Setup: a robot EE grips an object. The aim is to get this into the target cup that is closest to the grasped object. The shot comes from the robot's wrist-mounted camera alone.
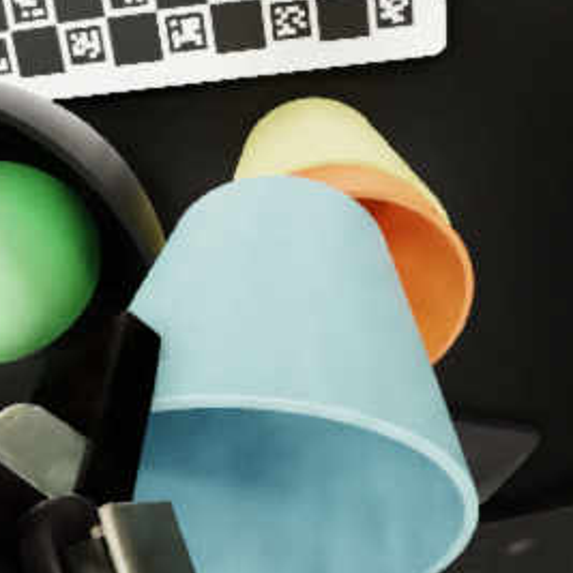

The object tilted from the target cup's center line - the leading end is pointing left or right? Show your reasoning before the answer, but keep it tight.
Leading end at [278, 265]
50 mm back along its center line: [264, 410]
If it were straight, that would be at [287, 400]
The difference has a component of 24.1 px left
At about 4.93 px/mm, that's 24.1 / 4.93 = 4.9 mm
Its rear end leans asin(4.9 / 50) = 6° that way, so its leading end points right
=> Right
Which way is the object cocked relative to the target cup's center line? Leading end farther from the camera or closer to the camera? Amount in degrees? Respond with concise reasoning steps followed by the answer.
Leading end at [278, 265]
50 mm back along its center line: [264, 410]
If it were straight, that would be at [287, 400]
The difference has a component of 8.9 px farther from the camera
At about 3.32 px/mm, that's 8.9 / 3.32 = 2.7 mm
Its rear end leans asin(2.7 / 50) = 3° that way, so its leading end points closer to the camera
=> Closer, 3°
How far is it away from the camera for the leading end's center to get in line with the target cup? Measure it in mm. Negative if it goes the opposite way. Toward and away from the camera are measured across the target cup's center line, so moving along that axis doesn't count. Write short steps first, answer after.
Leading end at [278, 265], target cup at [342, 309]
Gap along the axis ≈ 5.0 mm
Pushed straight in, it lands at [278, 255]
Its miss has a component of 62.6 px closer to the camera
Scale that way ≈ 2.88 px/mm
Offset = 62.6 / 2.88 = 21.7 mm
=> +21.7
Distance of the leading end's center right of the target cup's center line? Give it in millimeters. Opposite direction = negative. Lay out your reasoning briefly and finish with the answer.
Leading end at [278, 265], target cup at [342, 309]
Gap along the axis ≈ 5.0 mm
Pushed straight in, it lands at [278, 255]
Its miss has a component of 56.5 px left
Scale that way ≈ 3.61 px/mm
Offset = 56.5 / 3.61 = 15.7 mm
=> -15.7
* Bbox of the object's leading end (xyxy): [171, 172, 387, 343]
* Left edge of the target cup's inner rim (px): [215, 325]
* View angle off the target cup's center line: 38°
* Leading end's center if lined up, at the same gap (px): [344, 320]
